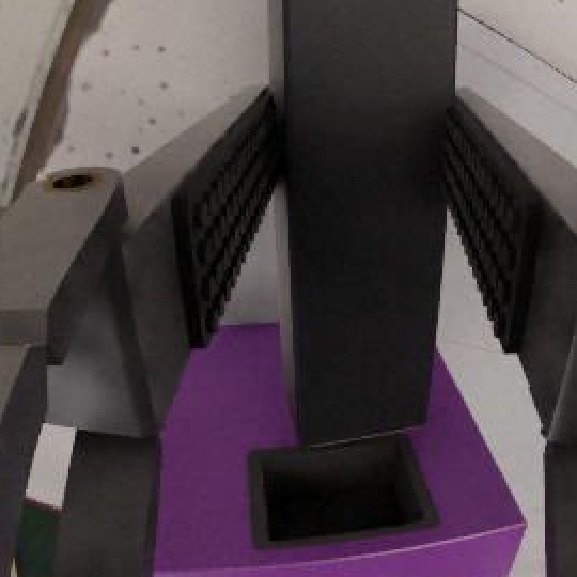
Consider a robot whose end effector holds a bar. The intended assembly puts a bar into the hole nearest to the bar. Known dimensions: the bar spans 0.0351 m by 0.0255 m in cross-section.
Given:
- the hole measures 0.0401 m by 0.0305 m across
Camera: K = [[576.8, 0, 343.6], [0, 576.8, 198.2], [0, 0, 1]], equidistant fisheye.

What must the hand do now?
Roll the bar 4.8 degrees clockwise, as seen from its back end. Shift the bar 4.2 mm left and 18.9 mm to the near side. Then push it straight in.

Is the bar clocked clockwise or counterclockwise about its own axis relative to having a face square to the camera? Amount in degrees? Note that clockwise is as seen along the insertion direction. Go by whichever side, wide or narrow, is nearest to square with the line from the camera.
counterclockwise, 15.6 degrees

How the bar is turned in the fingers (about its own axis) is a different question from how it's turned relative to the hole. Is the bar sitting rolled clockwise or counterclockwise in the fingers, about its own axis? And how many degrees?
counterclockwise, 16.0 degrees

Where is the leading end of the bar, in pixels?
[353, 408]

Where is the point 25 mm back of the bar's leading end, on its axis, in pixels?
[354, 336]

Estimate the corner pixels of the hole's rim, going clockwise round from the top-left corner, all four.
[259, 456], [397, 440], [425, 520], [266, 541]

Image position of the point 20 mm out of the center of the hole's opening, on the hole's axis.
[337, 437]

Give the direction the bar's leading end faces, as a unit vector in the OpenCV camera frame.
[0.00, 0.93, 0.36]

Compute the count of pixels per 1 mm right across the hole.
3.8

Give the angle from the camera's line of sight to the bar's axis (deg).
48.3 degrees

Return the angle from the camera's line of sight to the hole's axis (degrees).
39.7 degrees

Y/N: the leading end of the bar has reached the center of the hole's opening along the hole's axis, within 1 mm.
no

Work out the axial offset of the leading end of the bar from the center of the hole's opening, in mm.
12.6 mm

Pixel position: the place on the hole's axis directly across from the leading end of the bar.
[337, 457]

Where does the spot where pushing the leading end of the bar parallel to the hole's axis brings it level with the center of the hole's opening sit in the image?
[352, 440]

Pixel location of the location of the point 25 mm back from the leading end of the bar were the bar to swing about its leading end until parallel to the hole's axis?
[353, 336]

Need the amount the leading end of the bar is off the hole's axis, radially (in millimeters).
19.3 mm
